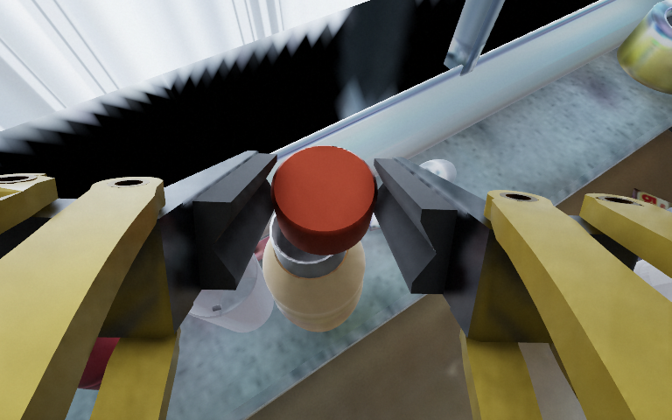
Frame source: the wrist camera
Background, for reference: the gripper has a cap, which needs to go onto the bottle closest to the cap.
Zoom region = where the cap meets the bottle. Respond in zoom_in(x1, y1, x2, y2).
zoom_in(230, 110, 450, 330)
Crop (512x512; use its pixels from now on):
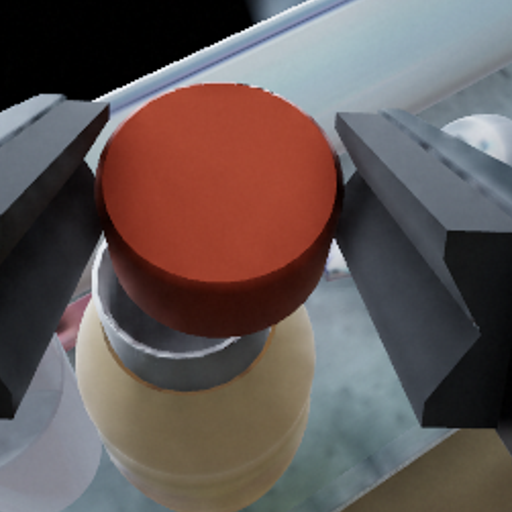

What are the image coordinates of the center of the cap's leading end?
[219, 233]

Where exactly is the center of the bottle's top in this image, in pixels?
[183, 274]

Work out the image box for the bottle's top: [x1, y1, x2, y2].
[90, 195, 275, 362]

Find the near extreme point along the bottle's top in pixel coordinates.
[190, 363]

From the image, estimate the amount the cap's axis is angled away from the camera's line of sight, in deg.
28°

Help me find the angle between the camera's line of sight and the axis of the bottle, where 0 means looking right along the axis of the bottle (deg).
25°

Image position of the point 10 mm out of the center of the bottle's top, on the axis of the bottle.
[180, 251]

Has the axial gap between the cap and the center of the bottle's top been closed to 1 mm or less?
no

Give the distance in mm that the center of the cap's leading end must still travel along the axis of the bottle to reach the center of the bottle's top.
12 mm

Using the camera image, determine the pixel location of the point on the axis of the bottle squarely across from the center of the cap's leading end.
[179, 245]

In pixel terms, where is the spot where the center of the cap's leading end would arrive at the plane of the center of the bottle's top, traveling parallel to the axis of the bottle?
[220, 263]

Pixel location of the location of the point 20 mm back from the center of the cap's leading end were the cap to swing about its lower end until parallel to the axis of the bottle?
[217, 174]

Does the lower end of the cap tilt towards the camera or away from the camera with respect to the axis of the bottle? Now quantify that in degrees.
away, 1°

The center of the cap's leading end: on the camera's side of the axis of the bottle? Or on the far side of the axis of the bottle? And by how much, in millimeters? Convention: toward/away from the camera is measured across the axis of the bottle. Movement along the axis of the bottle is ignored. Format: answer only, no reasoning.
far side, 2 mm

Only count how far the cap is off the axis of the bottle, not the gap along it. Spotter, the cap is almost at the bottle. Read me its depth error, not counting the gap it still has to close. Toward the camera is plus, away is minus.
-2 mm
